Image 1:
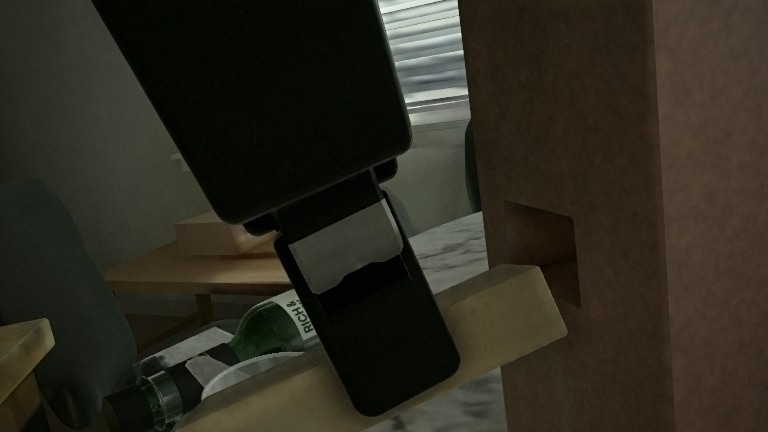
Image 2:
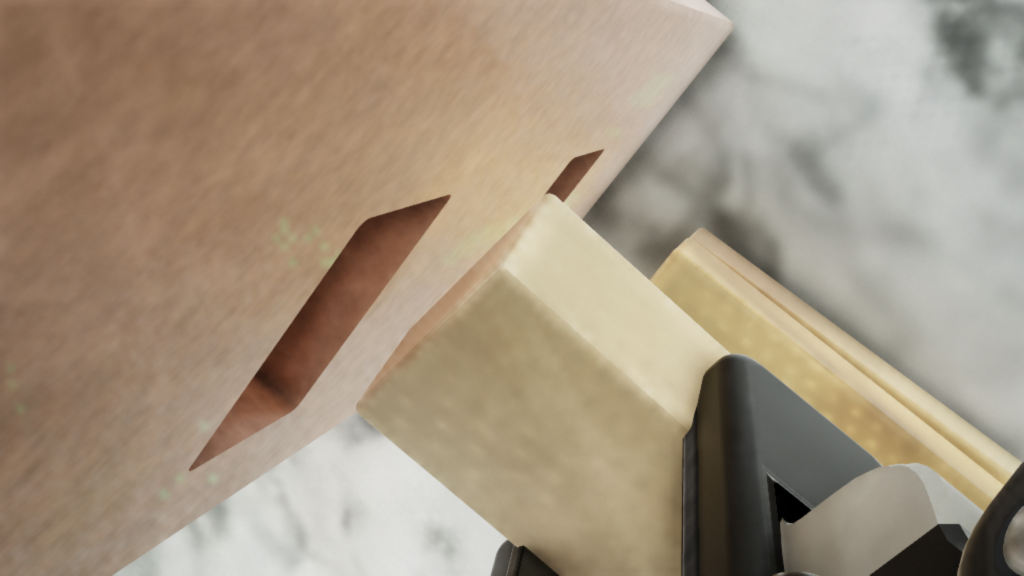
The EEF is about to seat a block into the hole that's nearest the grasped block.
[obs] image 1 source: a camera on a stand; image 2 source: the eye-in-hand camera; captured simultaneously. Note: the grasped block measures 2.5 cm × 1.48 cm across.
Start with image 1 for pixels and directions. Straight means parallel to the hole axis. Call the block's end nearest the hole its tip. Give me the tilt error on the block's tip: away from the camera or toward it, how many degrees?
Toward the camera, 9.9°
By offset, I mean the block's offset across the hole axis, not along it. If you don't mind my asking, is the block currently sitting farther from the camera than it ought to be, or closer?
closer
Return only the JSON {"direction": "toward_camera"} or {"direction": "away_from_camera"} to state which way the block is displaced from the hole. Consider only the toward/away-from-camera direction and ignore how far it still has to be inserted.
{"direction": "toward_camera"}
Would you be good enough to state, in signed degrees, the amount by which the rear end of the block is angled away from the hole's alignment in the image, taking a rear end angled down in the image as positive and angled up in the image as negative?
+10.3°
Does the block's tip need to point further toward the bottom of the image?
Yes
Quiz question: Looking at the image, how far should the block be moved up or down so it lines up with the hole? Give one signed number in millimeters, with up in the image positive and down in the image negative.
+9.5 mm
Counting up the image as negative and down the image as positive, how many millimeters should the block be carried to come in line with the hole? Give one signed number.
-9.5 mm
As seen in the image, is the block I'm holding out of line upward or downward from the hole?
downward
